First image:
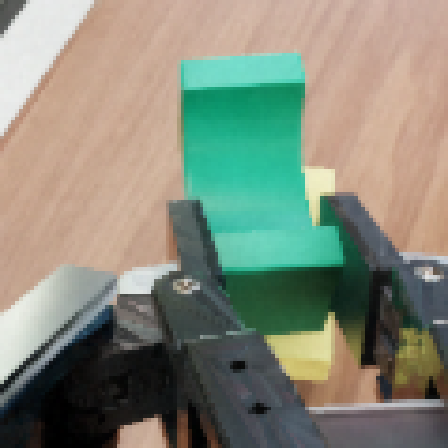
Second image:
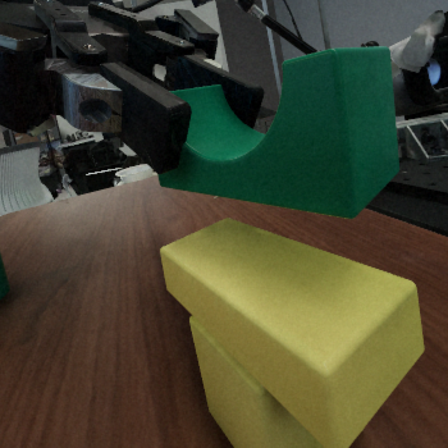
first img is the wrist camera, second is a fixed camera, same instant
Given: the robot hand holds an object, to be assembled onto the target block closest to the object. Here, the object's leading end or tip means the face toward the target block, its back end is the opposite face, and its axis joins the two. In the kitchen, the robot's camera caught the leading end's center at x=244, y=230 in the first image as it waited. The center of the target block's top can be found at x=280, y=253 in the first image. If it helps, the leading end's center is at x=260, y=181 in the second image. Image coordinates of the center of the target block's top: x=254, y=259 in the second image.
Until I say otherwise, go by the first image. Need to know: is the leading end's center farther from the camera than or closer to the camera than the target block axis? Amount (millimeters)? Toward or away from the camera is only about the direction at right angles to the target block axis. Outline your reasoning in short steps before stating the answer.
The first image: leading end at x=244, y=230, target block at x=280, y=253
The second image: leading end at x=260, y=181, target block at x=254, y=259
Let g be the gap along the axis, d the offset away from the first image's camera, and s the offset to the right in the first image
s ≈ -10.2 mm
In the first image it looks 3.8 mm out along the axis: 0.52 g + 0.85 d + 0.04 s = 3.8
In the second image it looks 19.8 mm out along the axis: 0.87 g - 0.42 d - 0.25 s = 19.8
Solving: g = 17.2 mm, d = -5.5 mm
Final answer: Closer, 5.5 mm

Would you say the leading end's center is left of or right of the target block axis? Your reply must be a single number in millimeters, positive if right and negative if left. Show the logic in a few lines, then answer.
Leading end at x=244, y=230, target block at x=280, y=253
Gap along the axis ≈ 17.2 mm
Pushed straight on, it lands at x=239, y=264
Its miss has a component of 38.2 px left
Scale that way ≈ 3.76 px/mm
Offset = 38.2 / 3.76 = 10.2 mm
Final answer: -10.2

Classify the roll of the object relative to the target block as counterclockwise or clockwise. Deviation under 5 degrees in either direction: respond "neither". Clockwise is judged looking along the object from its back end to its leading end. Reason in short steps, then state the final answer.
Across its leading end, its midline runs from x=186, y=233 to x=303, y=226
Matched to the target block, that would run from x=187, y=225 to x=303, y=234
So it's rolled about 10° counterclockwise
Final answer: Counterclockwise

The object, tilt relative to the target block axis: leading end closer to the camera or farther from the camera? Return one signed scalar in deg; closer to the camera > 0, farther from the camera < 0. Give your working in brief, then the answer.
If it were straight, the object would be seen about 32° from end-on
It's seen about 35° from end-on
Its back end leans 35 - 32 = 3° farther from the camera, so its leading end points closer to the camera
Final answer: +3

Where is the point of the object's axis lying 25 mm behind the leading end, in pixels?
x=253, y=166

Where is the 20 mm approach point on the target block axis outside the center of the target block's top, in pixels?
x=290, y=213

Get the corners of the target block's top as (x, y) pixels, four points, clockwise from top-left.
x=233, y=160, x=336, y=168, x=336, y=362, x=218, y=351

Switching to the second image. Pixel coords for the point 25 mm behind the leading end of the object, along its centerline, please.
x=246, y=93

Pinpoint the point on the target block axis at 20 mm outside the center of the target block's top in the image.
x=239, y=185

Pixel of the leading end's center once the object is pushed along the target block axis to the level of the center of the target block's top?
x=271, y=239
